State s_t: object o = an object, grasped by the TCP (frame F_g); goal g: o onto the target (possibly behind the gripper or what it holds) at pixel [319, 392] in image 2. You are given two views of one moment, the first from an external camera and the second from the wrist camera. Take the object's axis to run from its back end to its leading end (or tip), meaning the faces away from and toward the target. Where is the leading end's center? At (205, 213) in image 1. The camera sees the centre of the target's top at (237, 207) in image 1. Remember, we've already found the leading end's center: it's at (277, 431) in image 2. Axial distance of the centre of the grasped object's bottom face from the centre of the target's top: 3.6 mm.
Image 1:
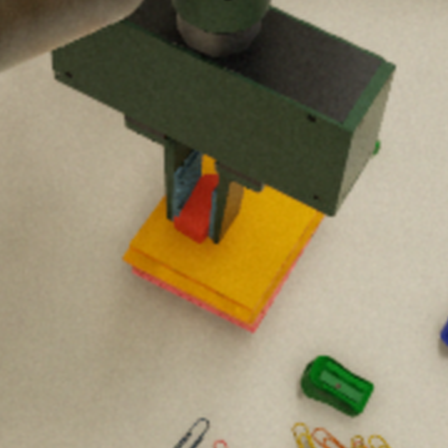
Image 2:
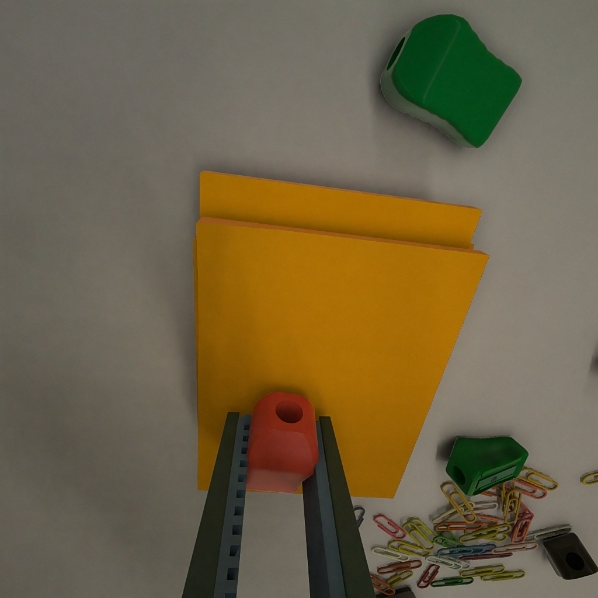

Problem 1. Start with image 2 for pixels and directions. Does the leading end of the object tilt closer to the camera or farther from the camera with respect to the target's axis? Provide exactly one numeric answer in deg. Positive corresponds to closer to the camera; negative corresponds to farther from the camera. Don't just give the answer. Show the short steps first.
If it were straight, the object would be seen about 47° from end-on
It's seen about 52° from end-on
Its back end leans 52 - 47 = 5° farther from the camera, so its leading end points closer to the camera
So: 5

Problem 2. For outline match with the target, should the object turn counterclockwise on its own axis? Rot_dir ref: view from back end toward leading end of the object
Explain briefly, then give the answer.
Across its leading end, its midline runs from (247, 427) to (306, 434)
Matched to the target, that would run from (247, 429) to (307, 433)
So it's rolled about 6° clockwise
So: yes

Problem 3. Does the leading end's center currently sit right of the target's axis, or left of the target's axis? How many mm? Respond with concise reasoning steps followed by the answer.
Leading end at (277, 431), target at (319, 392)
Gap along the axis ≈ 3.6 mm
Pushed straight on, it lands at (277, 422)
Its miss has a component of 42.7 px left
Scale that way ≈ 3.07 px/mm
Offset = 42.7 / 3.07 = 13.9 mm
So: 13.9 mm left

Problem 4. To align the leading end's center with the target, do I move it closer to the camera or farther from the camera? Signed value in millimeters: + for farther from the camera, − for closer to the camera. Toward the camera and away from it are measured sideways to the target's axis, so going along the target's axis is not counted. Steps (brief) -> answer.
Image 2: leading end at (277, 431), target at (319, 392)
Image 1: leading end at (205, 213), target at (237, 207)
Let g be the gap along the axis, d the offset away from image 2's camera, and s the offset to the right in image 2
s ≈ -13.9 mm
In image 2 it looks 10.4 mm out along the axis: 0.67 g + 0.74 d + 0.07 s = 10.4
In image 1 it looks -4.6 mm out along the axis: 0.53 g - 0.81 d - 0.23 s = -4.6
Solving: g = 3.7 mm, d = 12.0 mm
So: -12.0

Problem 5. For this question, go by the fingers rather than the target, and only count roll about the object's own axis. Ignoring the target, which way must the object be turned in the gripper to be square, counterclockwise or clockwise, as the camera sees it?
It must be turned counterclockwise in the gripper.

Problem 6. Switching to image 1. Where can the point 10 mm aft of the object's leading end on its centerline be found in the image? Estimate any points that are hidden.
(205, 204)

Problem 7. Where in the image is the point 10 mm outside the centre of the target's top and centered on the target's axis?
(238, 197)

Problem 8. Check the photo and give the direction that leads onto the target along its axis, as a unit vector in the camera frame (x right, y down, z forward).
[0.00, 0.53, 0.85]

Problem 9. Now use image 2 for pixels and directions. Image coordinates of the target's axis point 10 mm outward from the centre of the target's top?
(322, 415)

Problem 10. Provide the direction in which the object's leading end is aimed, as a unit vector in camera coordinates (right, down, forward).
[-0.03, -0.50, 0.86]

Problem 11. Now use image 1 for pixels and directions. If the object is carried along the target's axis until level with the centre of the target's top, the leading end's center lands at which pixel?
(205, 216)

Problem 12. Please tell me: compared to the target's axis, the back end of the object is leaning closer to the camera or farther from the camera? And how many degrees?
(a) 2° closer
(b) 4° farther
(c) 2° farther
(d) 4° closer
d

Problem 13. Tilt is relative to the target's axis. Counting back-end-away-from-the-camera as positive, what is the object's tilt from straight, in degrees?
-4 degrees
